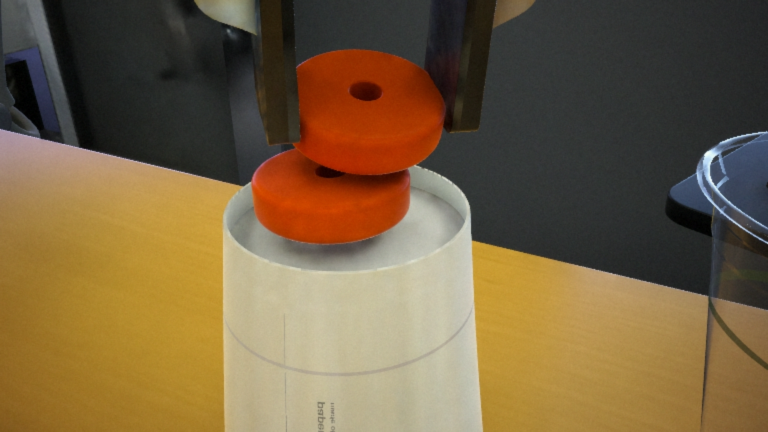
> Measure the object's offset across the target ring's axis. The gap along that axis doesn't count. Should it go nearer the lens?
Yes
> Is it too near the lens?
No
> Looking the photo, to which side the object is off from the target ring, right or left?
Right
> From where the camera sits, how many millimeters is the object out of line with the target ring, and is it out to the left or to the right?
8 mm, to the right
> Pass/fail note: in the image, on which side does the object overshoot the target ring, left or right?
Right
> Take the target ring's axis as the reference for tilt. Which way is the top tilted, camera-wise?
Toward the camera.
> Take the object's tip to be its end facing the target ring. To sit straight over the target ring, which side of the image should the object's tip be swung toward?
Right
